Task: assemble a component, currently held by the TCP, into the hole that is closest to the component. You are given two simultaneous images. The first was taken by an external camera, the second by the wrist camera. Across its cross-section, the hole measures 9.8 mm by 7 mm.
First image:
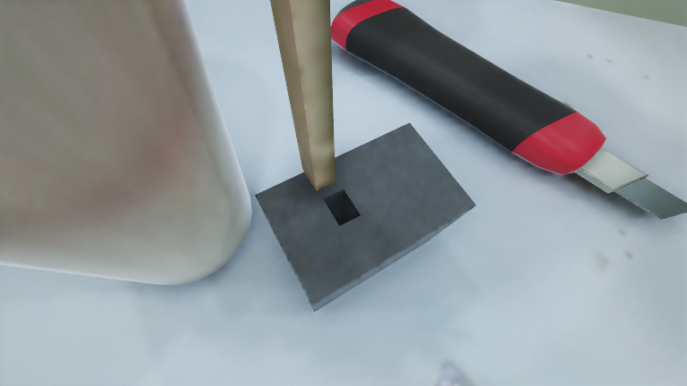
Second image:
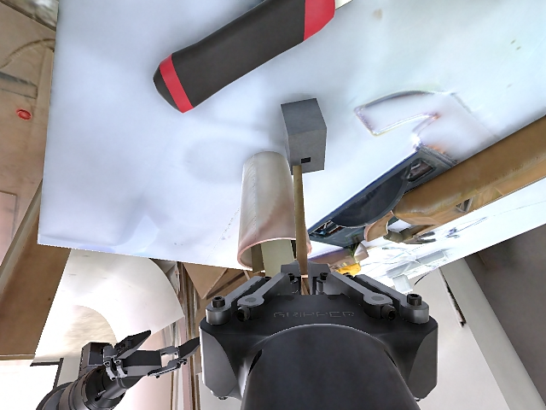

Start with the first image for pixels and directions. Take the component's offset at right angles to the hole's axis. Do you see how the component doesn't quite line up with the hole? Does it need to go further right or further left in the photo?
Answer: It needs to go further right.
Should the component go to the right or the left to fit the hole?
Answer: It should go to the right.
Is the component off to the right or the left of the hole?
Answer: It's off to the left.
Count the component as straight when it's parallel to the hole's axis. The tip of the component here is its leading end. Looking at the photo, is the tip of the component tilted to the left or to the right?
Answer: To the right.
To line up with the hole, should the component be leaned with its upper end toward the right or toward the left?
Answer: Its upper end should be leaned toward the right.
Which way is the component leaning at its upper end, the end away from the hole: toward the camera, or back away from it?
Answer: Back away from it
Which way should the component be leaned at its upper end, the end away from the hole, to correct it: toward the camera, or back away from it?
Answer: Toward the camera
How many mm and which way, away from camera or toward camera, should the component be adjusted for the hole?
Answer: 6.9 mm toward the camera.
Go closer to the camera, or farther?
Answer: Closer.
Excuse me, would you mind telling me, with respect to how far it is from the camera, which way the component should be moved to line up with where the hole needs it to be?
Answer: Nearer the camera
